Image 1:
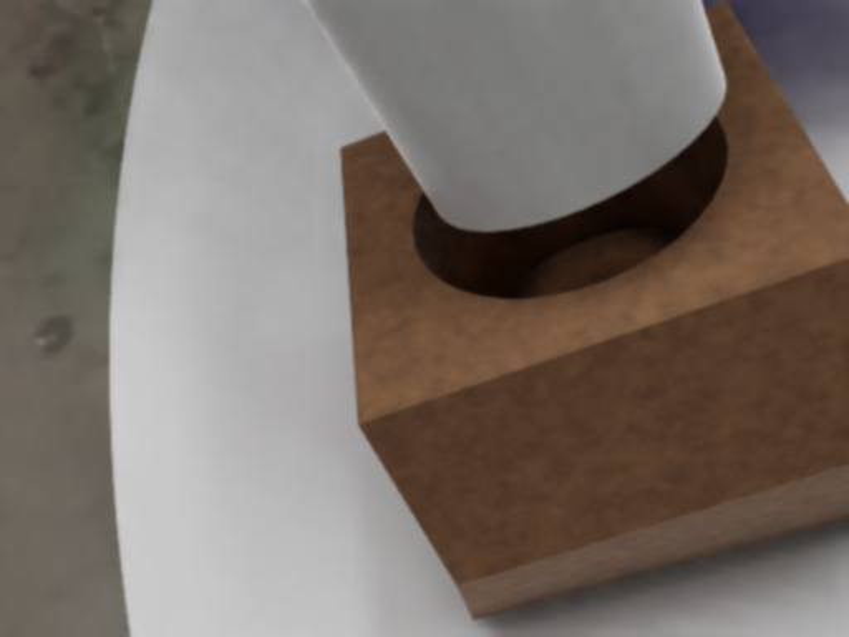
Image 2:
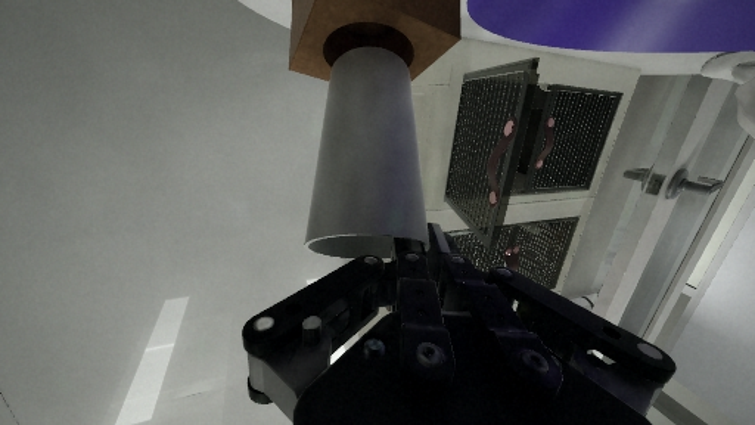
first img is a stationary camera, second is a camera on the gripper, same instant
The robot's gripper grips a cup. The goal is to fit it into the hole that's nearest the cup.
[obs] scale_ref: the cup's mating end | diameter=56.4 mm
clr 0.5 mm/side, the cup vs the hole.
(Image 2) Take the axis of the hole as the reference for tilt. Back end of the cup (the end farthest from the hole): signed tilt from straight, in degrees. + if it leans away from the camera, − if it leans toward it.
-12°
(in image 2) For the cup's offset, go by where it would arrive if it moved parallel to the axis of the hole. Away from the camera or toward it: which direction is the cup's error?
Away from the camera.
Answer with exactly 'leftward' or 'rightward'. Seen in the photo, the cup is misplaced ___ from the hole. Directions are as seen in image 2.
rightward
